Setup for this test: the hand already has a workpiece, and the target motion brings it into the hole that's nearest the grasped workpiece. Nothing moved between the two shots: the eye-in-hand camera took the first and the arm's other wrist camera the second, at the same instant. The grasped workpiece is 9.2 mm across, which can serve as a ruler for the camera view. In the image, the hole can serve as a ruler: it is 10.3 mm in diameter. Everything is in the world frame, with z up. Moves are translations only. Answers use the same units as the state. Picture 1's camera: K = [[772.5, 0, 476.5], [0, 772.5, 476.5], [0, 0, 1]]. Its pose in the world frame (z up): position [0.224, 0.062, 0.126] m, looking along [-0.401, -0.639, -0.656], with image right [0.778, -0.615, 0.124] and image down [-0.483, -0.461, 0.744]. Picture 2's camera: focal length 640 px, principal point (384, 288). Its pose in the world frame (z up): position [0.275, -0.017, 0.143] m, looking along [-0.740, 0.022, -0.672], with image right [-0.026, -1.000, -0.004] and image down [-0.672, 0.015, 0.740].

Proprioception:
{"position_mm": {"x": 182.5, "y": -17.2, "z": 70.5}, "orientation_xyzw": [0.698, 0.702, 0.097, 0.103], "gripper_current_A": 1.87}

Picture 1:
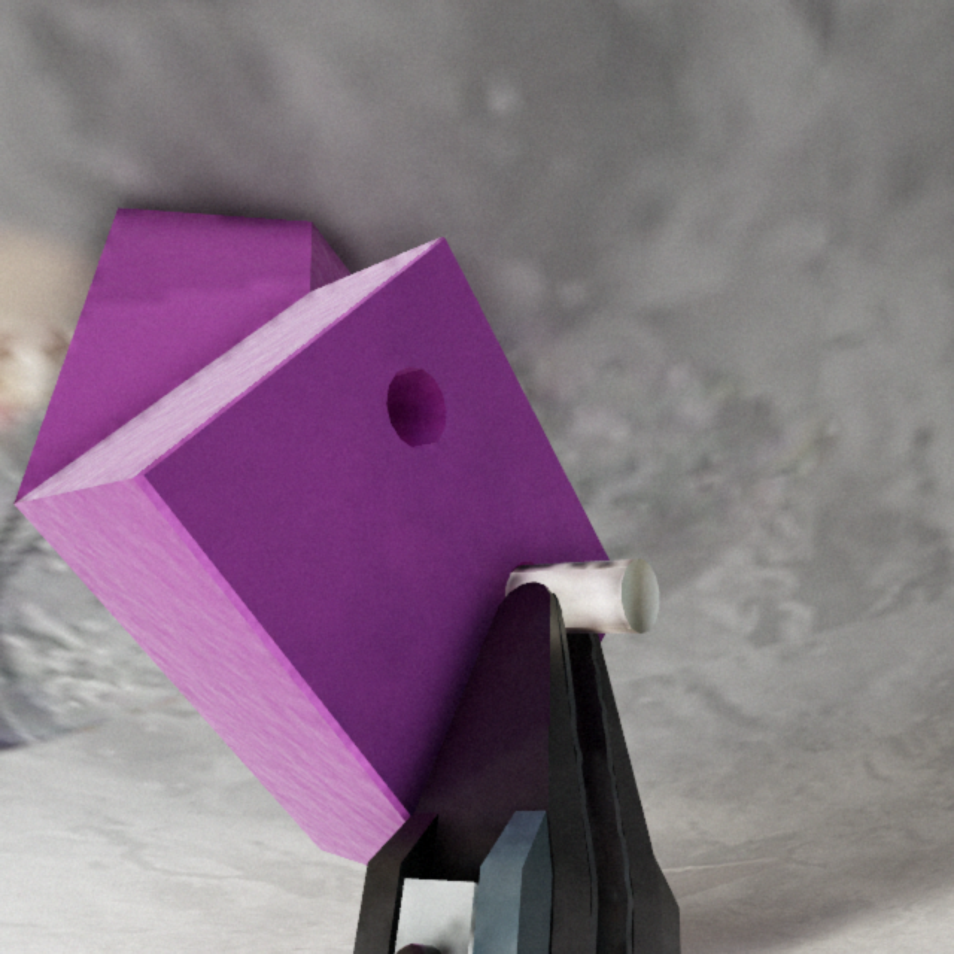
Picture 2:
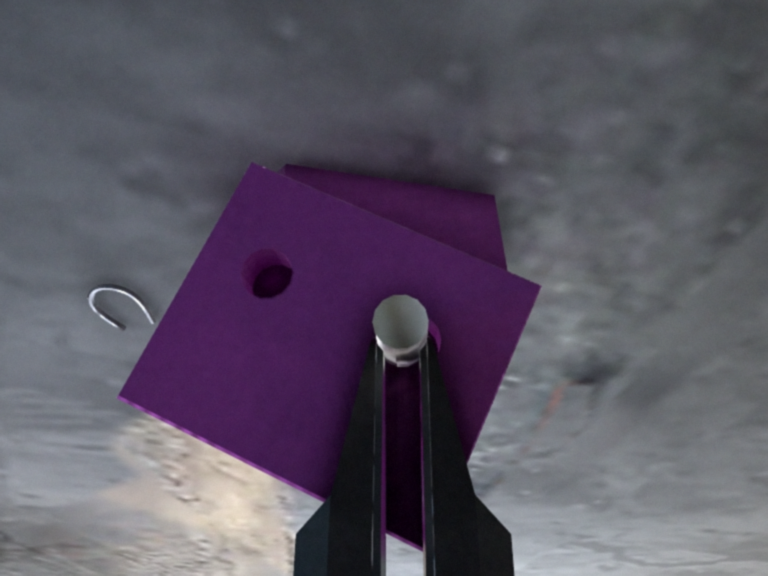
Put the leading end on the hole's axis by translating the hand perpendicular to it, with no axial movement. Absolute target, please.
{"x": 182.9, "y": -19.5, "z": 69.7}
